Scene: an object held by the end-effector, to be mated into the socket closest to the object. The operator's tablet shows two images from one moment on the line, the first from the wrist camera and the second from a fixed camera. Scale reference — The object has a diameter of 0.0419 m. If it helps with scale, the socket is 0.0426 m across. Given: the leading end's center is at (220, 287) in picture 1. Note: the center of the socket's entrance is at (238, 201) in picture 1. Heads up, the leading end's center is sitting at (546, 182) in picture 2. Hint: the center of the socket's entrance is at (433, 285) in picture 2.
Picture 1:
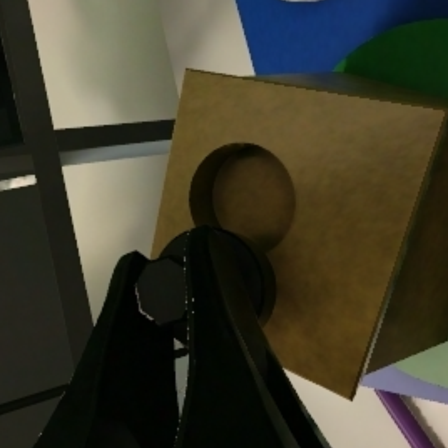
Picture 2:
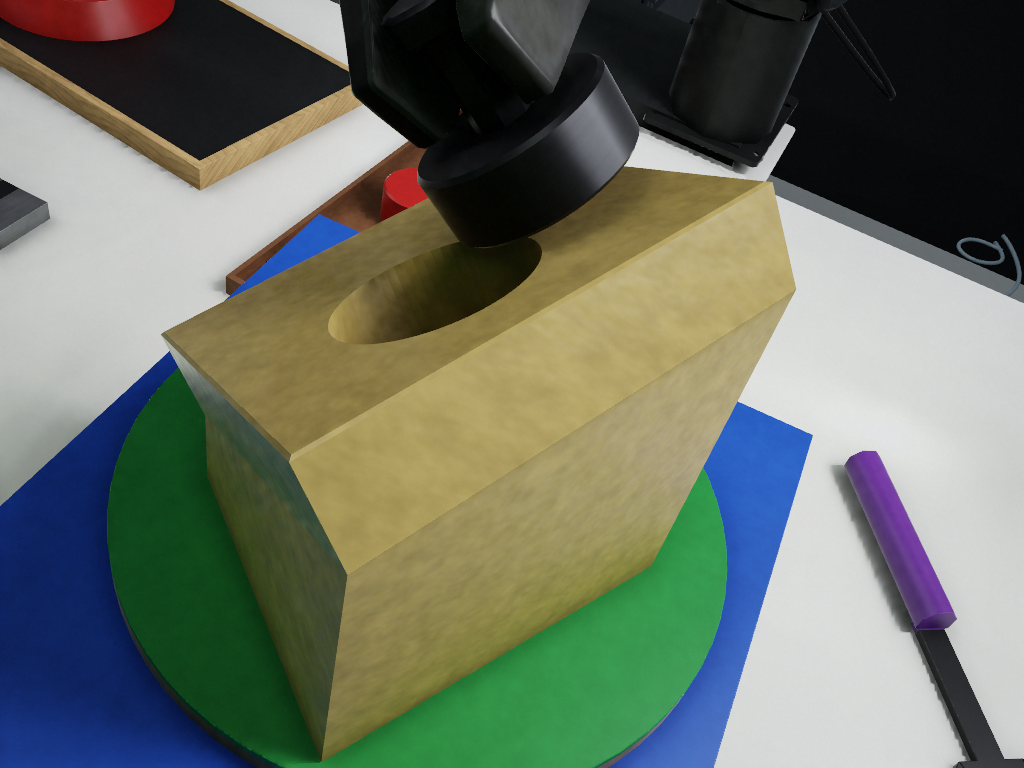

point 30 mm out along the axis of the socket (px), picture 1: (197, 207)
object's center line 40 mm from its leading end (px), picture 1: (168, 290)
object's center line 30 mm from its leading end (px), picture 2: (465, 52)
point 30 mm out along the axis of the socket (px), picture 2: (373, 134)
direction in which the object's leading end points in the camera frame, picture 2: [0.52, 0.71, 0.48]
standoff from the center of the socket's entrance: 6.4 mm
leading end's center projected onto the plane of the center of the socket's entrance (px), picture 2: (556, 212)
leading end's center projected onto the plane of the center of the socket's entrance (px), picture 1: (228, 283)

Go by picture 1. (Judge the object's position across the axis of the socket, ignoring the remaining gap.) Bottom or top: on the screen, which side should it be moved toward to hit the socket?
top

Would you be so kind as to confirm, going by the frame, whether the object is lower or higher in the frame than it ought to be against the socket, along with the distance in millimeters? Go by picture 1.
Lower, 27.9 mm

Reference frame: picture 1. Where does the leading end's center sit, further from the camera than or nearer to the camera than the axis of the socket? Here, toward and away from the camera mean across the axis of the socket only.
further

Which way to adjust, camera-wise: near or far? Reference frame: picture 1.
Near.

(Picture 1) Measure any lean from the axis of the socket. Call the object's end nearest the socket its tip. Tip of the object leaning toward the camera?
No

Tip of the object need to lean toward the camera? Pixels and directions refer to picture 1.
Yes

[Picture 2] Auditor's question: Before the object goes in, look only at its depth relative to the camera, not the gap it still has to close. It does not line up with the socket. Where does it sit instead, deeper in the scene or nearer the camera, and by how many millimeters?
Deeper in the scene, 16.3 mm

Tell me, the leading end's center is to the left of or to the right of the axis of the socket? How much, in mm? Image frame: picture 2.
right, 27.3 mm

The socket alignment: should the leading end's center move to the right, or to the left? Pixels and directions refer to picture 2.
left
